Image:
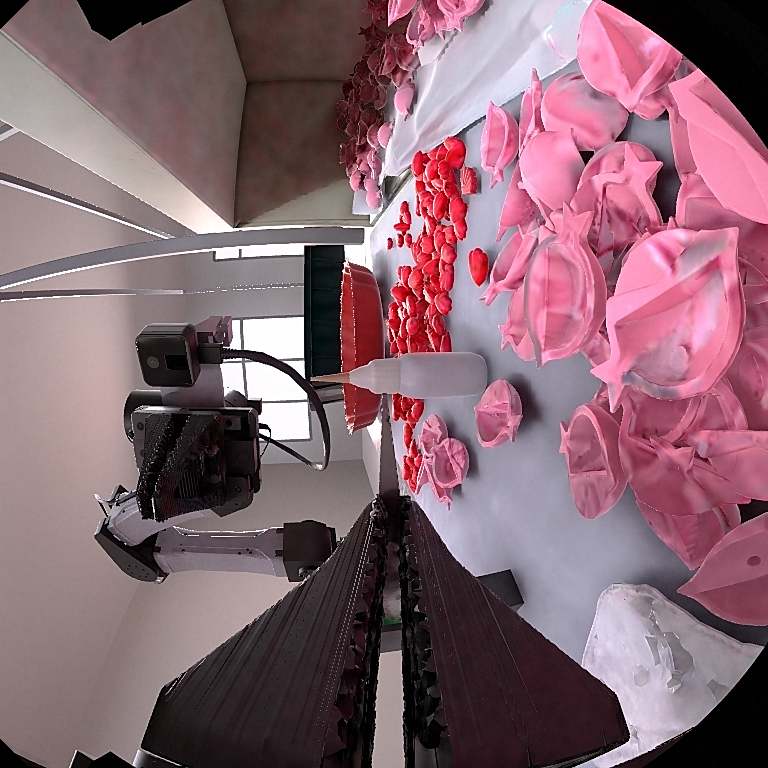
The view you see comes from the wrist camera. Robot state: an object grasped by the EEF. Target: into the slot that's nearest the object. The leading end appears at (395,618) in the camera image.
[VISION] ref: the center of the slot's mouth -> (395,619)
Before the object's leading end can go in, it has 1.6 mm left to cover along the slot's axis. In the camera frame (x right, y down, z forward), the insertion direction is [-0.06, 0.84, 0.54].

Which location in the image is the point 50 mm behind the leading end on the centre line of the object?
(392,566)
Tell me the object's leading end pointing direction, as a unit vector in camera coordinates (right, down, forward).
[0.04, 0.86, 0.51]
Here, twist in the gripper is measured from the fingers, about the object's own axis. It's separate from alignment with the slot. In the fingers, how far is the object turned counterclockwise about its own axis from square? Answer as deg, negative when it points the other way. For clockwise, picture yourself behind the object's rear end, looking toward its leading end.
2
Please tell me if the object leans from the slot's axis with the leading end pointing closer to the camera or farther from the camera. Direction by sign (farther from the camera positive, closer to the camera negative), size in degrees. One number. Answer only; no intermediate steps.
0
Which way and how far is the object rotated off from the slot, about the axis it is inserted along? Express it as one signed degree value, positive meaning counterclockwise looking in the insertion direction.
-9°
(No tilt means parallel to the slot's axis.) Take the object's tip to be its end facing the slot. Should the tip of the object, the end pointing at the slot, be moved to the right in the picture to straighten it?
No
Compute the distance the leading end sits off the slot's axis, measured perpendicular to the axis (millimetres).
0 mm
